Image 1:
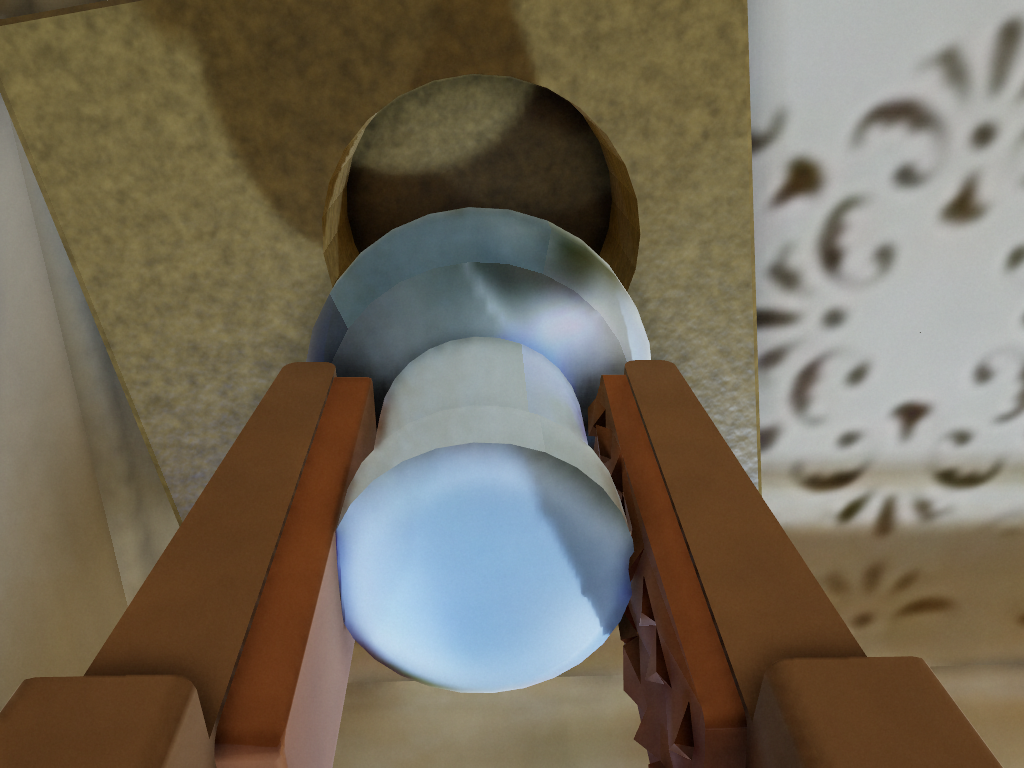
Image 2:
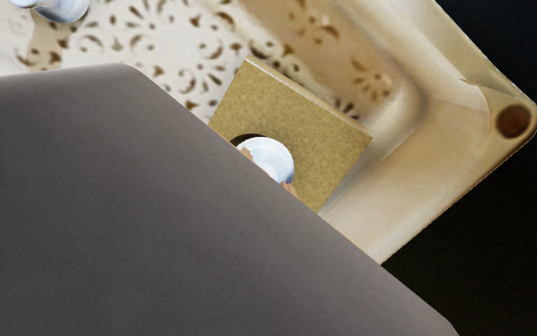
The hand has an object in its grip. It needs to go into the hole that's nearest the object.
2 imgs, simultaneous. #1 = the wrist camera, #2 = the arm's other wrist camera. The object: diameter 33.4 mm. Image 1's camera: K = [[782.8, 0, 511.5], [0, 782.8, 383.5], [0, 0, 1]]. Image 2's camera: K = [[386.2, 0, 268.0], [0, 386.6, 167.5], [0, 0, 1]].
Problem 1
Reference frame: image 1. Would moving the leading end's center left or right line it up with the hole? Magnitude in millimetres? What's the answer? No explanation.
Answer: Right, 0.9 mm

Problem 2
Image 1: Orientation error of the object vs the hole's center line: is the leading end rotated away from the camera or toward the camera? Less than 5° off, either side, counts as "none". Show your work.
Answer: If it were straight, the object would be seen about 24° from end-on
It's seen about 23° from end-on
Its tail end leans 24 - 23 = 1° toward the camera, so its leading end points away from the camera
Answer: none

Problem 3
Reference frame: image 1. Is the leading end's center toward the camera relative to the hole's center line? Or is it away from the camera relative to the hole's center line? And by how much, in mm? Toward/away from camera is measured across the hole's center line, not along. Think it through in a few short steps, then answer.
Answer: Image 1: leading end at [480, 373], hole at [482, 244]
Image 2: leading end at [261, 168], hole at [252, 165]
Let g be the gap along the axis, d the offset away from image 1's camera, and s the offset to the right in image 1
s ≈ -0.9 mm
In image 1 it looks 12.9 mm out along the axis: 0.25 g + 0.97 d + 0.02 s = 12.9
In image 2 it looks 0.6 mm out along the axis: 0.37 g - 0.82 d - 0.44 s = 0.6
Solving: g = 19.1 mm, d = 8.4 mm
Answer: Away, 8.4 mm
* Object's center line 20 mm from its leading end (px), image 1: [481, 473]
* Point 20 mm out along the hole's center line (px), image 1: [486, 297]
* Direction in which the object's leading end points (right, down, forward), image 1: [-0.04, -0.41, 0.91]
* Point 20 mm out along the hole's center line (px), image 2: [249, 179]
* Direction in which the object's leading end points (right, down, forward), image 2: [0.03, -0.39, 0.92]
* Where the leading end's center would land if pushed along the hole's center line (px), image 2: [262, 155]
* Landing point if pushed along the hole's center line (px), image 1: [478, 311]
